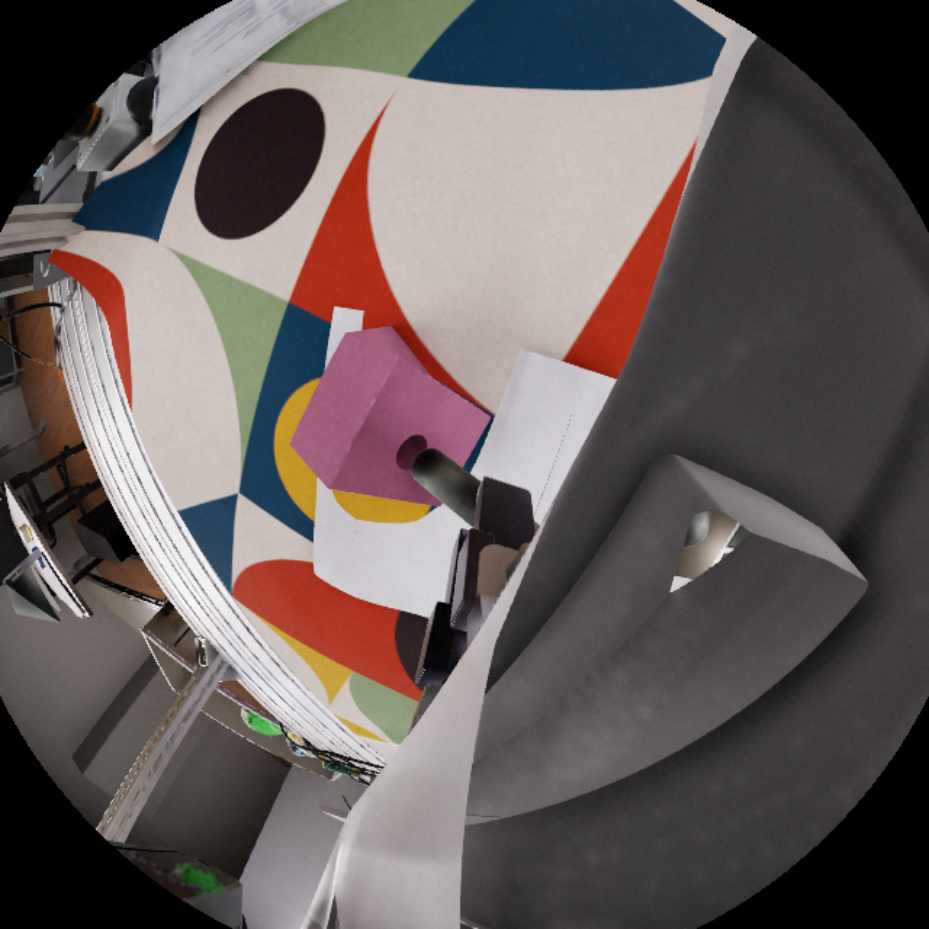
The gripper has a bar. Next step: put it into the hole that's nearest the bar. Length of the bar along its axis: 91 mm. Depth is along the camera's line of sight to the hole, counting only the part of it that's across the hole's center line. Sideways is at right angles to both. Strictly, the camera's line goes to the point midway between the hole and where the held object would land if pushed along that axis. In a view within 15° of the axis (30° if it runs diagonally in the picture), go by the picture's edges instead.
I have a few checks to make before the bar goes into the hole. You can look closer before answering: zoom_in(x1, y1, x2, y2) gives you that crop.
zoom_in(370, 390, 520, 540)
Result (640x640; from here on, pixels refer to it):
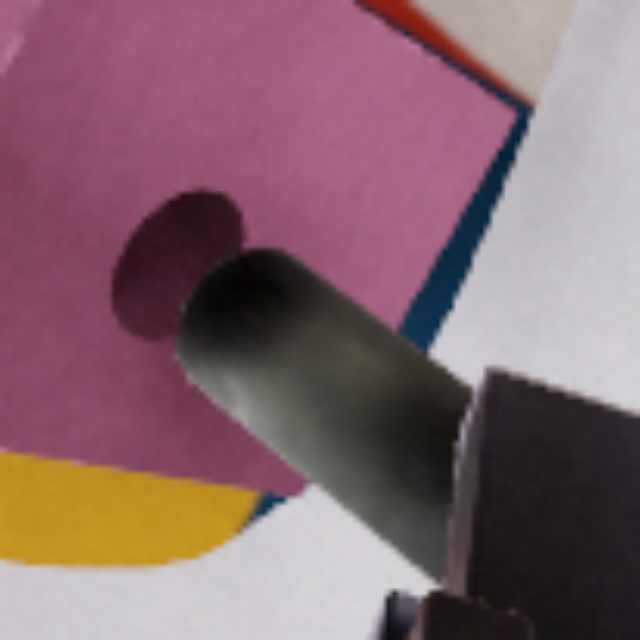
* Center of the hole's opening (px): (180, 266)
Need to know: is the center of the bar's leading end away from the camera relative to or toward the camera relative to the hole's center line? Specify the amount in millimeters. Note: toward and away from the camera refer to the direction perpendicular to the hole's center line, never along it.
Away, 2 mm
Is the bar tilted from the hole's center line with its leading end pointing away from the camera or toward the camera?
Toward
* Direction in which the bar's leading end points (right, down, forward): [-0.71, -0.52, 0.47]
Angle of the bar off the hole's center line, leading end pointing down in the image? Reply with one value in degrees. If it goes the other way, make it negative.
-2
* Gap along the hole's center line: 4 mm
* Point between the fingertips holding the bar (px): (519, 540)
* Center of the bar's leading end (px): (214, 296)
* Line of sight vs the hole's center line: 51°
